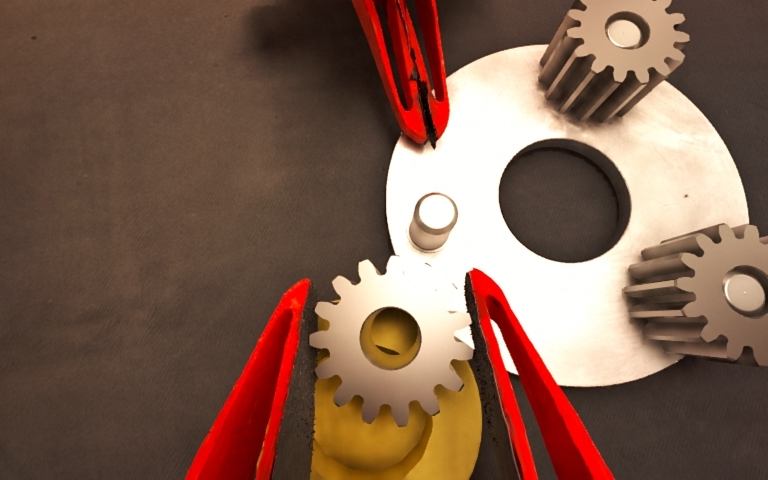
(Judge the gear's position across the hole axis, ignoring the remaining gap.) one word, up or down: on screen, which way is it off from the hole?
up
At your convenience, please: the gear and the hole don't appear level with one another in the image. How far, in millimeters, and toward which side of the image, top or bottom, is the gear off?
Toward the top, 25.7 mm
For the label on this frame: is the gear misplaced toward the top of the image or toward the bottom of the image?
Top
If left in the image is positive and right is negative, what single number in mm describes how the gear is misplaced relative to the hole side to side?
-9.6 mm
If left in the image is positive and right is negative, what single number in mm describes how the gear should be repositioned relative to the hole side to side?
+9.6 mm
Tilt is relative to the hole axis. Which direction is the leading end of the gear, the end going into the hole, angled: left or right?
right
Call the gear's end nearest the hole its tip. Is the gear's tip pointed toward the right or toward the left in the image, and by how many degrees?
Toward the right, 2°
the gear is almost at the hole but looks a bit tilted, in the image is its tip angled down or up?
its tip is angled up.
